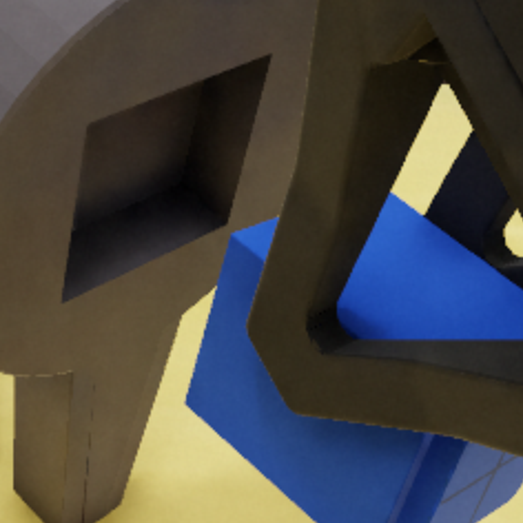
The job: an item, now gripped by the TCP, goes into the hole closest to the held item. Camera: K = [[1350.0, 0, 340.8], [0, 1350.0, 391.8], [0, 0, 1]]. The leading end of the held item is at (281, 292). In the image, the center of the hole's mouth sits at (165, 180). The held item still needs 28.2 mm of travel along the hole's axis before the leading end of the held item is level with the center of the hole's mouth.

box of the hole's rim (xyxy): [60, 52, 272, 304]
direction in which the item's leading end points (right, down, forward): [-0.70, -0.59, 0.40]
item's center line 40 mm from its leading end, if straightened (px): (474, 467)
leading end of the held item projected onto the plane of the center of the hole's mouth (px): (159, 181)
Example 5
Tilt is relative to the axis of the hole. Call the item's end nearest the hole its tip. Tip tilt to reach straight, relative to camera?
4° toward the camera.
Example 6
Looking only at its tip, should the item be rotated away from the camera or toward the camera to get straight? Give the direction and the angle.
Toward the camera, 4°
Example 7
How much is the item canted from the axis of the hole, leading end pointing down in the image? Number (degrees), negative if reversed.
3
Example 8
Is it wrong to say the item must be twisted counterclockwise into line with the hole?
No
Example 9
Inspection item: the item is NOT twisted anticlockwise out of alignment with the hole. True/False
True
